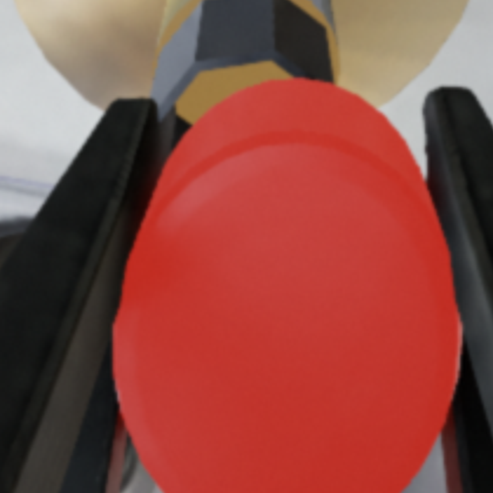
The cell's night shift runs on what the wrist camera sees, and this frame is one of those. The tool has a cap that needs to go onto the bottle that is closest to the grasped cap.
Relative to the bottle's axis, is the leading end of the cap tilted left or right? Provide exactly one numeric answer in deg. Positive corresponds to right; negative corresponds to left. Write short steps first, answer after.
Leading end at (290, 228)
20 mm back along its center line: (288, 340)
If it were straight, that would be at (300, 408)
The difference has a component of 10.3 px left
At about 11.35 px/mm, that's 10.3 / 11.35 = 0.9 mm
Its tail end leans asin(0.9 / 20) = 3° that way, so its leading end points right
Answer: +3
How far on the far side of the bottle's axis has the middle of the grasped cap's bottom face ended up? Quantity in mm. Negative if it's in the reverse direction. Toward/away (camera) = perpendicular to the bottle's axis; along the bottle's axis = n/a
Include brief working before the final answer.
Leading end at (290, 228), bottle at (245, 148)
Gap along the axis ≈ 12.9 mm
Pushed straight on, it lands at (286, 148)
Its miss has a component of 3.3 px to the far side
Scale that way ≈ 7.52 px/mm
Offset = 3.3 / 7.52 = 0.4 mm
Answer: +0.4
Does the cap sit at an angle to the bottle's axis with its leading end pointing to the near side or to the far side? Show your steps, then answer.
Leading end at (290, 228)
20 mm back along its center line: (288, 340)
If it were straight, that would be at (300, 408)
The difference has a component of 60.1 px to the near side
At about 10.83 px/mm, that's 60.1 / 10.83 = 5.5 mm
Its tail end leans asin(5.5 / 20) = 16° that way, so its leading end points to the far side
Answer: far side
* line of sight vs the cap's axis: 23°
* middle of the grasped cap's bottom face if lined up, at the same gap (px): (243, 228)
